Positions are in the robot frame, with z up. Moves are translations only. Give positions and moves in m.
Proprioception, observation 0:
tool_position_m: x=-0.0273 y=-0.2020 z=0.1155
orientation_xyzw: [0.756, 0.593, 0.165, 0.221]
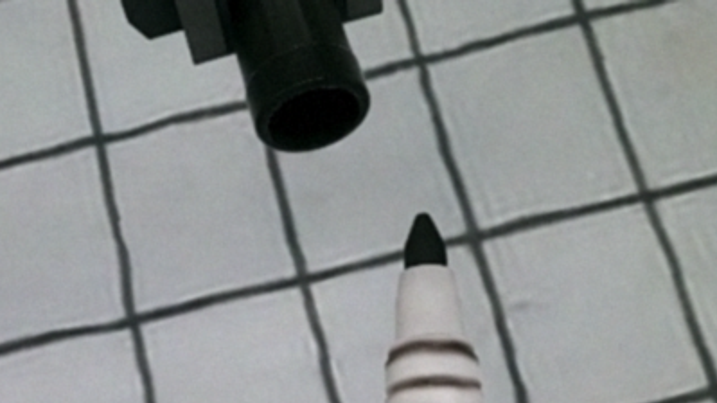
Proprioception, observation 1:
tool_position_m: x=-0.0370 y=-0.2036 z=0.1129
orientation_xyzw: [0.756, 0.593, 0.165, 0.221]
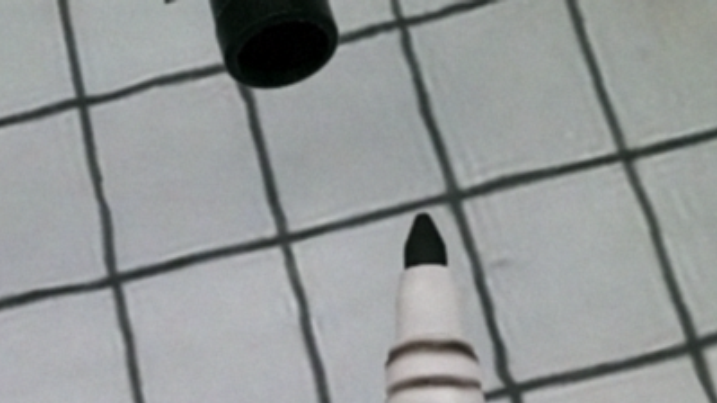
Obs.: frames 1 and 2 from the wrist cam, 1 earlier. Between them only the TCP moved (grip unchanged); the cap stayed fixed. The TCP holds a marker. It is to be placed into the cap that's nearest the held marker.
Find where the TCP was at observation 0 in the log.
x=-0.0273 y=-0.2020 z=0.1155
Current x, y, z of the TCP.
x=-0.0370 y=-0.2036 z=0.1129
